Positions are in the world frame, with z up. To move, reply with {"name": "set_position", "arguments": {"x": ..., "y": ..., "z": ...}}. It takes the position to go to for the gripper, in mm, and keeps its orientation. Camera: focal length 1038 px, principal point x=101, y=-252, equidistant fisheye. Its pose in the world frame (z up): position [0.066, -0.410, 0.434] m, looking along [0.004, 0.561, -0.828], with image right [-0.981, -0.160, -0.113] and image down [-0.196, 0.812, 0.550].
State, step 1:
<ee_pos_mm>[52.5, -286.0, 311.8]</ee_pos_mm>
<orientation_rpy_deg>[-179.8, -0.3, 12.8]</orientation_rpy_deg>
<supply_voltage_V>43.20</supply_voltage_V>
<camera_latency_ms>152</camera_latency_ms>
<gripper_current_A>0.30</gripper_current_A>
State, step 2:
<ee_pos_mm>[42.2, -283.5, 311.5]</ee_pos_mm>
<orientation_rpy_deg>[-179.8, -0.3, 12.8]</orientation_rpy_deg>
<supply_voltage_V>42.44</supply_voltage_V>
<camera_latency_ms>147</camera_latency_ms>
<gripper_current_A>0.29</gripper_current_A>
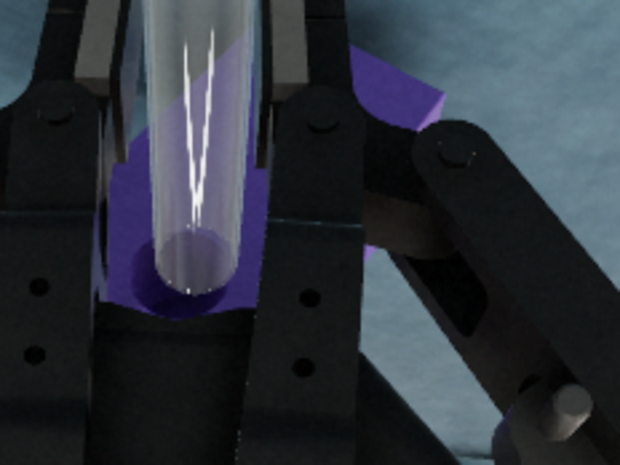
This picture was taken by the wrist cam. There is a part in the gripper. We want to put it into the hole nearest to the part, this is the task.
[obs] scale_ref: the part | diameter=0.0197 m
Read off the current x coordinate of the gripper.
42.2 mm

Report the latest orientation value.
[-179.8, -0.3, 12.8]

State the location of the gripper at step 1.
[52.5, -286.0, 311.8]

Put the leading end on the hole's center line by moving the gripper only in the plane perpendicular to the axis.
{"name": "set_position", "arguments": {"x": 46.1, "y": -282.6, "z": 312.4}}
